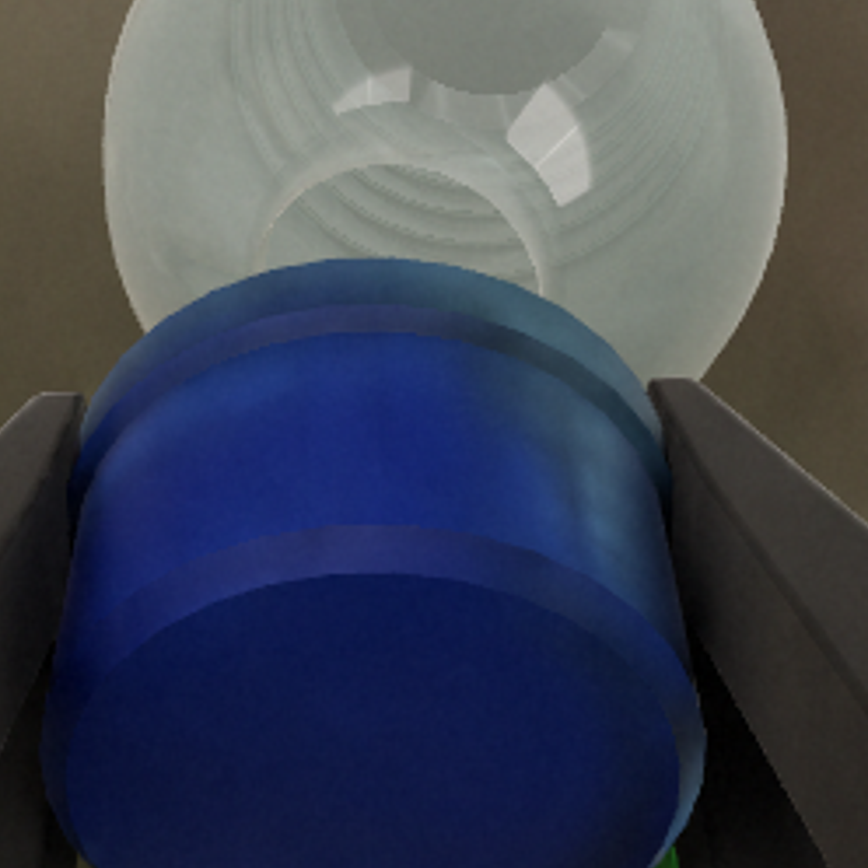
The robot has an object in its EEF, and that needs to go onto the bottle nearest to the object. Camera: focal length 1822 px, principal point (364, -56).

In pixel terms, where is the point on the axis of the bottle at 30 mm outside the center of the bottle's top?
(358, 432)
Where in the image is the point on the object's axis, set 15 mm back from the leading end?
(372, 709)
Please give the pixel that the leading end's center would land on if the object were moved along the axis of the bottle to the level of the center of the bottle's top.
(425, 267)
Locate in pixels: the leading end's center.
(370, 496)
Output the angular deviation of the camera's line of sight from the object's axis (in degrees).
45°
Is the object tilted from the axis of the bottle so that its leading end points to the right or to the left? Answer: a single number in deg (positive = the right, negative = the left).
-11
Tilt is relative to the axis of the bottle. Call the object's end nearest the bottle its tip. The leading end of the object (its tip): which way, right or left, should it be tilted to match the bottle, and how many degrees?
Right, 11°
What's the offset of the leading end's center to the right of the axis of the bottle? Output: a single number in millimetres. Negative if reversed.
2
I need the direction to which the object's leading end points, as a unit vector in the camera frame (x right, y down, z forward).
[0.00, -0.47, 0.88]
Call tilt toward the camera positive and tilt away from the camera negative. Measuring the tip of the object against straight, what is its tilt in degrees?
+21°
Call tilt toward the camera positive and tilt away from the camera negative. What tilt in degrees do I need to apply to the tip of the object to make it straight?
-21°
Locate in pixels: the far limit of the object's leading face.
(296, 695)
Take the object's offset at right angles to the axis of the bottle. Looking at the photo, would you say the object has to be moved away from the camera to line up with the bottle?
Yes
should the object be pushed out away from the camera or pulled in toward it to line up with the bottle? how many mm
pushed out away from the camera, 5 mm
